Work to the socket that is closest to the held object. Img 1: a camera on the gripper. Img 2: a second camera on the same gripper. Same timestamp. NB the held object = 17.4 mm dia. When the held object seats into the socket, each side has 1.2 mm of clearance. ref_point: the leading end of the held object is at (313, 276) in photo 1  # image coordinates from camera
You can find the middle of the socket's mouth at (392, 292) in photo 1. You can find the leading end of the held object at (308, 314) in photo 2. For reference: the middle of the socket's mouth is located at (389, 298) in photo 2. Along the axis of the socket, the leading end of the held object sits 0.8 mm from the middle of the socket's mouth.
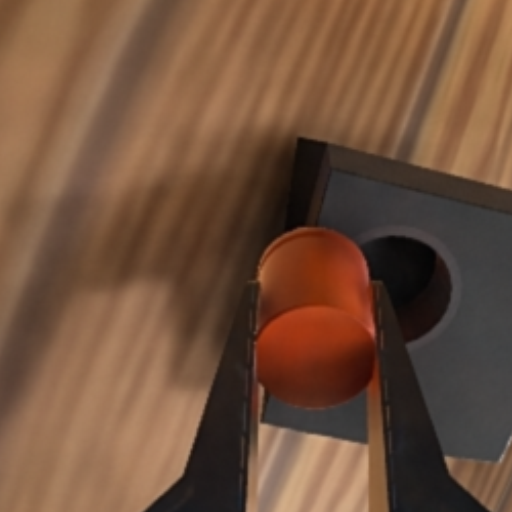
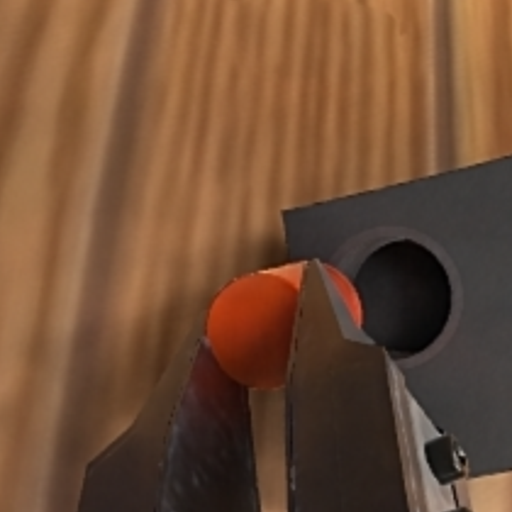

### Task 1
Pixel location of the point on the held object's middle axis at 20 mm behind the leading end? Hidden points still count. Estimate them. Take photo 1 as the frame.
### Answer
(314, 344)
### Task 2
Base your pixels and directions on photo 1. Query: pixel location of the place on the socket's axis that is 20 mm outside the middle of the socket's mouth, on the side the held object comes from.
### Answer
(409, 352)
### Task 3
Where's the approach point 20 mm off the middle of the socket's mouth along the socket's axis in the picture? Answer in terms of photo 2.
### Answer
(356, 302)
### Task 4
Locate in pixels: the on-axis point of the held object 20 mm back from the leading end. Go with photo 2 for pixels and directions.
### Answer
(269, 329)
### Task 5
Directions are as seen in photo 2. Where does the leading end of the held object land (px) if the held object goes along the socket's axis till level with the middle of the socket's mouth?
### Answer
(309, 314)
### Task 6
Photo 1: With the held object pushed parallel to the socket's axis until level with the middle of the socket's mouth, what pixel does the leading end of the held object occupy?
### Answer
(312, 275)
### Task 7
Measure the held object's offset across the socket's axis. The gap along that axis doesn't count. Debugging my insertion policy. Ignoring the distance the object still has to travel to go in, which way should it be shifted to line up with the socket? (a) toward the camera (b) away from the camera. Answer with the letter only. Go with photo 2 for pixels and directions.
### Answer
a
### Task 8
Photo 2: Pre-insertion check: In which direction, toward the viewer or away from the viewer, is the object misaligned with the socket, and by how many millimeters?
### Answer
Away from the viewer, 13.2 mm
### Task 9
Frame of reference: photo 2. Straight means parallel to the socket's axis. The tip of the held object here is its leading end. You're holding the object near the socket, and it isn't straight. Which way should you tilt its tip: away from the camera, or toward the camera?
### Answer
toward
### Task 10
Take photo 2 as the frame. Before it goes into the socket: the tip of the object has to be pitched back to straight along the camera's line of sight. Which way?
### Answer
Toward the lens
